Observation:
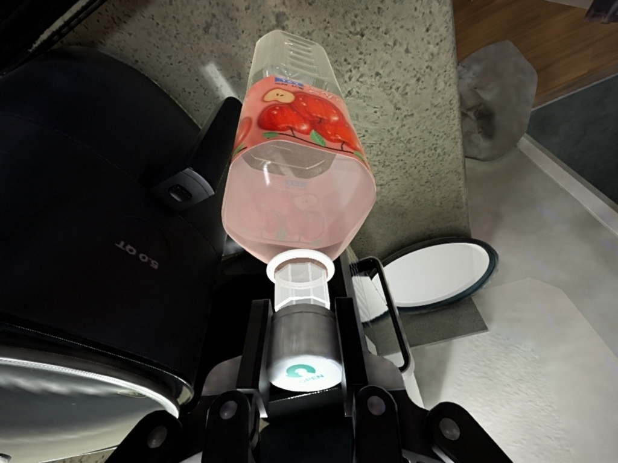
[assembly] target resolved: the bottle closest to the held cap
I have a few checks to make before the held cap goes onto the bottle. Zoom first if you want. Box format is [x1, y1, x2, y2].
[240, 280, 360, 400]
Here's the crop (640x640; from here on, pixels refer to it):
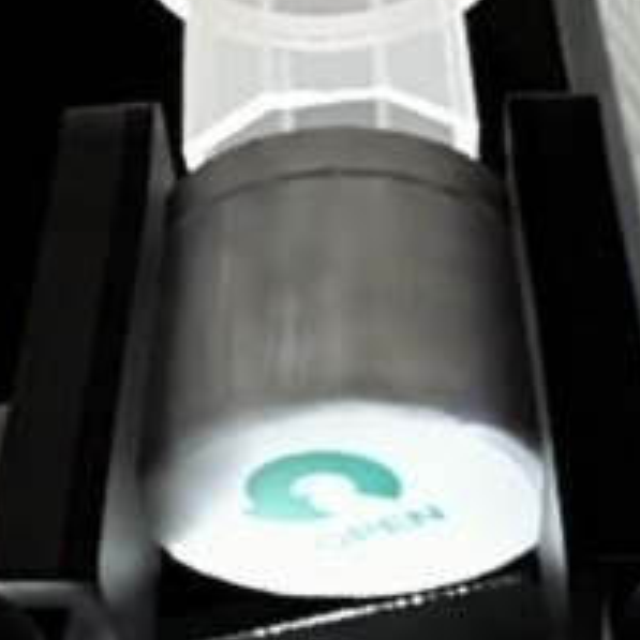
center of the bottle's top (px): [334, 165]
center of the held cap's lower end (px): [343, 246]
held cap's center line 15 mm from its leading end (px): [342, 426]
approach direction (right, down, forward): [-0.07, -0.73, 0.68]
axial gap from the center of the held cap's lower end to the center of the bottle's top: 5.2 mm
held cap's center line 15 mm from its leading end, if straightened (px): [356, 440]
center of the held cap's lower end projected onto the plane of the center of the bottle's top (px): [339, 187]

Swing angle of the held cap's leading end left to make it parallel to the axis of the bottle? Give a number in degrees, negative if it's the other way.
+3

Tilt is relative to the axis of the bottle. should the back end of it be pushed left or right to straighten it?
right

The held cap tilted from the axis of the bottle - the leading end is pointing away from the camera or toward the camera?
away

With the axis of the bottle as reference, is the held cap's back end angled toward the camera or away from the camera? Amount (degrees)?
toward, 10 deg

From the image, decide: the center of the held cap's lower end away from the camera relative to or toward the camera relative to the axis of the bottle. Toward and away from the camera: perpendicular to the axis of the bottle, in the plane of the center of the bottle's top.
away

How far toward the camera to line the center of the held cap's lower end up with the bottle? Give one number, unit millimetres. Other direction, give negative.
+3.8
